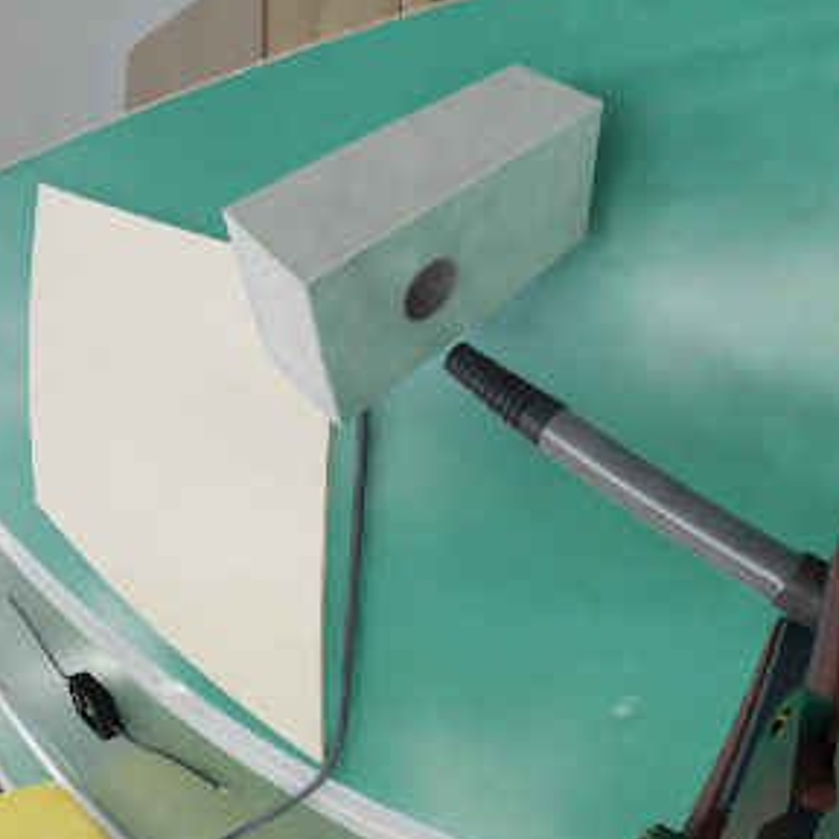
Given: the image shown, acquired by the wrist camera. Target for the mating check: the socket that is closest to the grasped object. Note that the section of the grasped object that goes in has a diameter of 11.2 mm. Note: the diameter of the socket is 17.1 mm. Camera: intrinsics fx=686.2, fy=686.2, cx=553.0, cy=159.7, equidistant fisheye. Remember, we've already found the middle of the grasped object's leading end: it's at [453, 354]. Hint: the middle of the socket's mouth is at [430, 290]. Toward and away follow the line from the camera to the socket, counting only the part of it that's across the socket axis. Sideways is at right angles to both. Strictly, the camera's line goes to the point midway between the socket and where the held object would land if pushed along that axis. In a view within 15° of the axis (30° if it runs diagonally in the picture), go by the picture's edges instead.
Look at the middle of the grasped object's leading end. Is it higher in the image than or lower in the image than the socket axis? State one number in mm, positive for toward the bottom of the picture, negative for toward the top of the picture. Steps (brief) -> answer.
Leading end at [453, 354], socket at [430, 290]
Gap along the axis ≈ 14.2 mm
Pushed straight in, it lands at [413, 324]
Its miss has a component of 37.6 px toward the bottom of the picture
Scale that way ≈ 3.98 px/mm
Offset = 37.6 / 3.98 = 9.4 mm
Answer: 9.4

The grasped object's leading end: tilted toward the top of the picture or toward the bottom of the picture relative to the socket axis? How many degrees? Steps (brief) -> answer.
Leading end at [453, 354]
50 mm back along its center line: [623, 475]
If it were straight, that would be at [625, 474]
The difference has a component of 2.2 px toward the bottom of the picture
At about 4.66 px/mm, that's 2.2 / 4.66 = 0.5 mm
Its back end leans asin(0.5 / 50) = 1° that way, so its leading end points toward the top of the picture
Answer: up, 1°

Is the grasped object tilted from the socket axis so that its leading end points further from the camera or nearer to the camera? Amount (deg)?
further, 1°

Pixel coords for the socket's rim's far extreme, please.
[444, 301]

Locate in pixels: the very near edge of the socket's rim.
[415, 278]

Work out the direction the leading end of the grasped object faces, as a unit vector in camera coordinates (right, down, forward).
[-0.77, -0.40, 0.49]
